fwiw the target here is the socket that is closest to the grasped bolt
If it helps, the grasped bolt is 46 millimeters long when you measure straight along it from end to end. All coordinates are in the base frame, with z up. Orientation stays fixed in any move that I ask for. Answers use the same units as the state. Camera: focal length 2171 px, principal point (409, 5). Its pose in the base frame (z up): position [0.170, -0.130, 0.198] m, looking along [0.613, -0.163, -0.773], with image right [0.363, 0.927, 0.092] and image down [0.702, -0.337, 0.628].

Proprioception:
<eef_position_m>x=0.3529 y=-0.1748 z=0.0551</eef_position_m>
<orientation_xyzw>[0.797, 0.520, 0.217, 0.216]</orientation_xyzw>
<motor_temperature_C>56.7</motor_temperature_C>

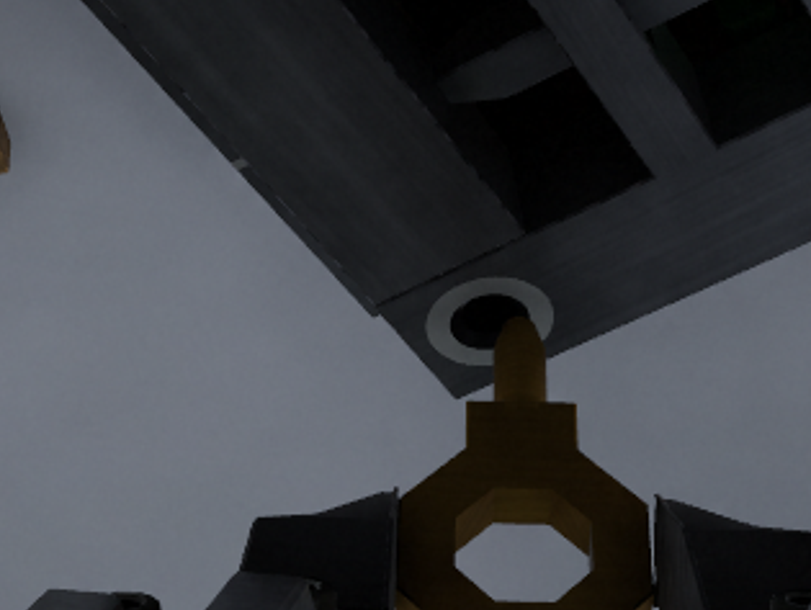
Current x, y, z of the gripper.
x=0.3529 y=-0.1748 z=0.0551
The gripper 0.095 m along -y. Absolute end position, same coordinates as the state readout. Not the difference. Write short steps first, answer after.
Now at x=0.3529 y=-0.1748 z=0.0551
Move by x=0.0000 y=-0.0950 z=0.0000
x: 0.3529 + 0.0000 = 0.3529
y: -0.1748 - 0.0950 = -0.2698
z: 0.0551 + 0.0000 = 0.0551
Answer: x=0.3529 y=-0.2698 z=0.0551
